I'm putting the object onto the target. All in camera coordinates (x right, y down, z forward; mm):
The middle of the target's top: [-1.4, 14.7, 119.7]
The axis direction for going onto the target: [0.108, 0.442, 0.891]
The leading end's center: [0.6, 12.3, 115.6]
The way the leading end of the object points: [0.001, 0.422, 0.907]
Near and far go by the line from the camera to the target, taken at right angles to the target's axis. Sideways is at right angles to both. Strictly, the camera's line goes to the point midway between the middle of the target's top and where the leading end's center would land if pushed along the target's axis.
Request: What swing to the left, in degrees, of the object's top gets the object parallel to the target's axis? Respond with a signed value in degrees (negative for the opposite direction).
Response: +5.4
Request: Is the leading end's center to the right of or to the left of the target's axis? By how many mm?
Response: right, 2.4 mm
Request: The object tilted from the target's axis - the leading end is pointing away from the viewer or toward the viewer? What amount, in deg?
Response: away, 3.2 degrees
